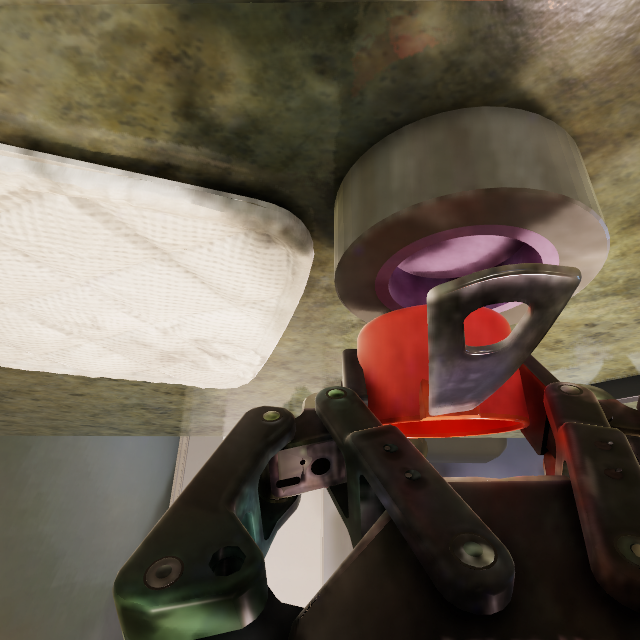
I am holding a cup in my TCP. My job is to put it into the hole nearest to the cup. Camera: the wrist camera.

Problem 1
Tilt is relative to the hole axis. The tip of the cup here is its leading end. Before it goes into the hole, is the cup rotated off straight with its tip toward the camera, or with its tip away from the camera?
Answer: It's rotated with its tip toward the camera.

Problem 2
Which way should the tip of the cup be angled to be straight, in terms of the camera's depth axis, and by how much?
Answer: Away from the camera, 8°

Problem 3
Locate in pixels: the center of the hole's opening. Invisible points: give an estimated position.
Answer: (462, 281)

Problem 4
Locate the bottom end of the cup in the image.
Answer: (429, 326)

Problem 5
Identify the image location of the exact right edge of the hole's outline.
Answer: (542, 269)

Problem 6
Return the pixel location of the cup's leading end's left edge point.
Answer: (361, 334)

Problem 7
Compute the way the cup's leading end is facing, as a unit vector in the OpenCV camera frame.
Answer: [-0.01, -0.94, 0.34]

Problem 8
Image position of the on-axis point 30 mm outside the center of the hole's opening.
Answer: (474, 358)

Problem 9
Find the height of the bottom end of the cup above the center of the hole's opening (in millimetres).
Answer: 16.8

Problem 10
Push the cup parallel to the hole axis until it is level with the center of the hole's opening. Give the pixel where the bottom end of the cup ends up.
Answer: (425, 285)

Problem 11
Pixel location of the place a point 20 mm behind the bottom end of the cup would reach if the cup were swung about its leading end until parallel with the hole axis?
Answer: (436, 380)
